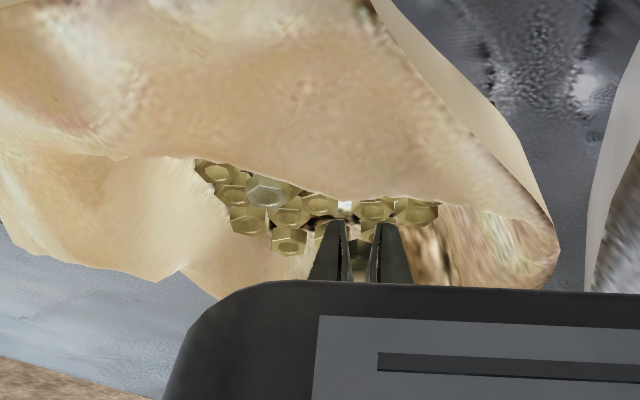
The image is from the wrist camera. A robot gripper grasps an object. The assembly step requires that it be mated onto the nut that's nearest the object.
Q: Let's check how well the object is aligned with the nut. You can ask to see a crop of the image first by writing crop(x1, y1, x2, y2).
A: crop(280, 120, 450, 290)
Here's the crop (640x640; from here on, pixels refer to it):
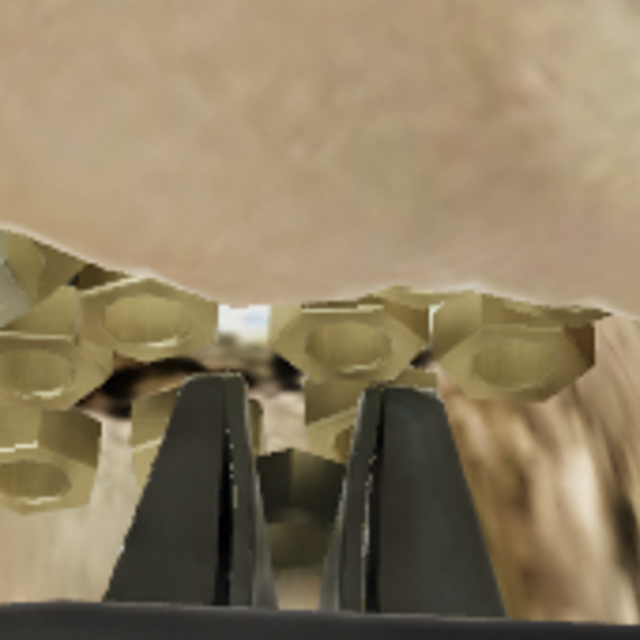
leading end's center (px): [291, 486]
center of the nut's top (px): [147, 322]
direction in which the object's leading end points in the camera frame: [0.05, -0.83, 0.55]
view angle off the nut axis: 57°
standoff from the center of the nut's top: 8.6 mm
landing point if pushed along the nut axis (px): [294, 354]
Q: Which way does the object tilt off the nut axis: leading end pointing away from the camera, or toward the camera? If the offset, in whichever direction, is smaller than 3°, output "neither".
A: neither
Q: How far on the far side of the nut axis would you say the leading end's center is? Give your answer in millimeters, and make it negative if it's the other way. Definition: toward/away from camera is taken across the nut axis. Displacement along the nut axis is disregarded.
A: +2.6
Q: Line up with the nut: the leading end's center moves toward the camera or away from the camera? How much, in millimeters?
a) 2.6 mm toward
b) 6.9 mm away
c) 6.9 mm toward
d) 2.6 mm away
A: a
